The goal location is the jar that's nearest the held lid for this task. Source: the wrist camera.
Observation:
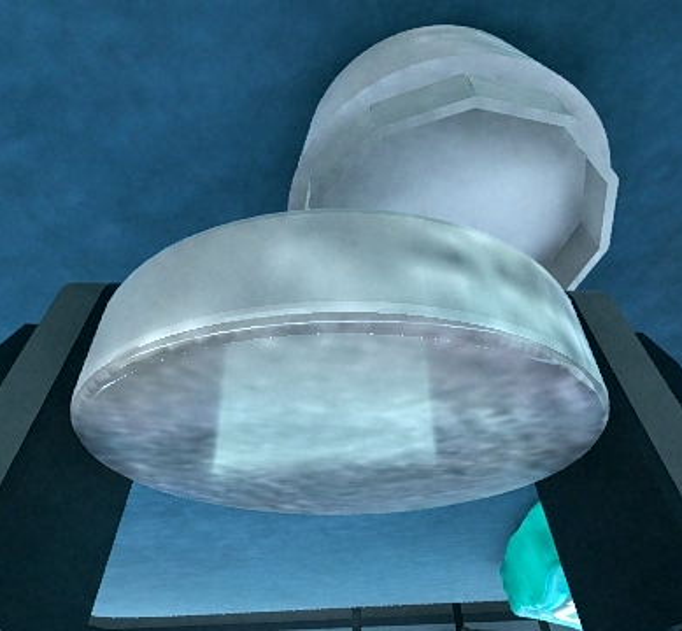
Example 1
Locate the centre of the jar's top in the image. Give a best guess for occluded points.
(450, 256)
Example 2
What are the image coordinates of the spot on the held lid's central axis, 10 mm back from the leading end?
(339, 448)
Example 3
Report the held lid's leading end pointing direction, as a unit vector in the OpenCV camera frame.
[0.00, -0.81, 0.59]
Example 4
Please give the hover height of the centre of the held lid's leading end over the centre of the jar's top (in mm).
22.5 mm
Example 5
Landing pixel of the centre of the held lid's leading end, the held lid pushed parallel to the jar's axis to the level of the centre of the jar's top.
(337, 261)
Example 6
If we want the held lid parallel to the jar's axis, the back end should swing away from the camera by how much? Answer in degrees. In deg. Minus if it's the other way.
-7
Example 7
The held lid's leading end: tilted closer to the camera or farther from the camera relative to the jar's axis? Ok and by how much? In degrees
Closer, 7°
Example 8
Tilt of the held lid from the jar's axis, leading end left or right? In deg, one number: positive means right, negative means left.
1
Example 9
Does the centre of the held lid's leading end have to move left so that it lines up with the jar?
No
